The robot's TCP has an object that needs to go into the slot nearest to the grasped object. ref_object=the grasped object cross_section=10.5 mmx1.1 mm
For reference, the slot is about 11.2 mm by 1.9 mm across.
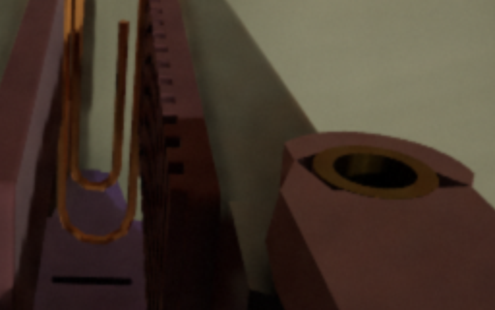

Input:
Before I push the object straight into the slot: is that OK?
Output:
No. Roll the object 6° counterclockwise, as seen from its tail end. Then slide it straight in.
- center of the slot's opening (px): (91, 280)
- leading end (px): (94, 243)
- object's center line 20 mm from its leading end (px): (100, 103)
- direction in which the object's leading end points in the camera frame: [-0.03, 0.91, 0.41]
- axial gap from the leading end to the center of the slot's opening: 5.6 mm
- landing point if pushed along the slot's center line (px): (93, 280)
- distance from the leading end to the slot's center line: 0.3 mm
